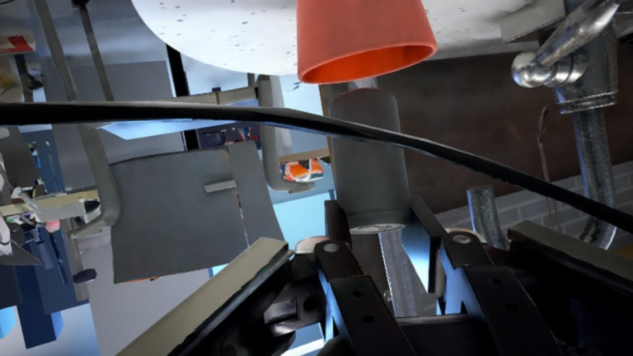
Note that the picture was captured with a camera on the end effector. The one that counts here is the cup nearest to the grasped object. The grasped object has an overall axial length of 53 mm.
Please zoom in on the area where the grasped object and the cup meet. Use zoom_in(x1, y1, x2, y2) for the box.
zoom_in(210, 0, 540, 330)
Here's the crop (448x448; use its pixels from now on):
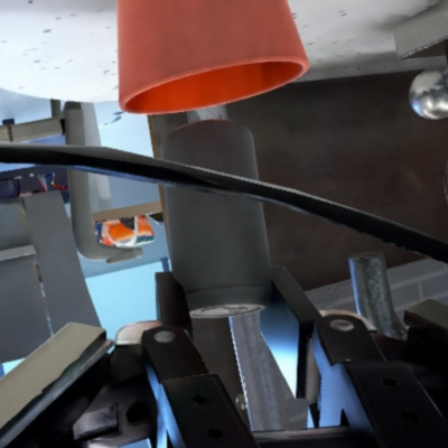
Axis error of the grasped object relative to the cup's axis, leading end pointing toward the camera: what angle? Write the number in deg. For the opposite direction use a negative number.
-20
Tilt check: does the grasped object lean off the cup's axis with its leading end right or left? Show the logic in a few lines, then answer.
Leading end at [205, 138]
50 mm back along its center line: [224, 299]
If it were straight, that would be at [234, 298]
The difference has a component of 9.4 px left
At about 3.43 px/mm, that's 9.4 / 3.43 = 2.7 mm
Its back end leans asin(2.7 / 50) = 3° that way, so its leading end points right
Answer: Right
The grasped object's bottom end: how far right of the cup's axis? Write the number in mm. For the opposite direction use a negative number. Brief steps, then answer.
Leading end at [205, 138], cup at [212, 90]
Gap along the axis ≈ 13.6 mm
Pushed straight in, it lands at [197, 93]
Its miss has a component of 15.1 px left
Scale that way ≈ 3.34 px/mm
Offset = 15.1 / 3.34 = 4.5 mm
Answer: -4.5
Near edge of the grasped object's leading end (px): [202, 116]
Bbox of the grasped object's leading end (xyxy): [161, 115, 250, 157]
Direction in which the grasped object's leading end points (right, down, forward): [-0.07, -0.96, 0.28]
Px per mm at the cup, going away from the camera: 0.6
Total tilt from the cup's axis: 20°
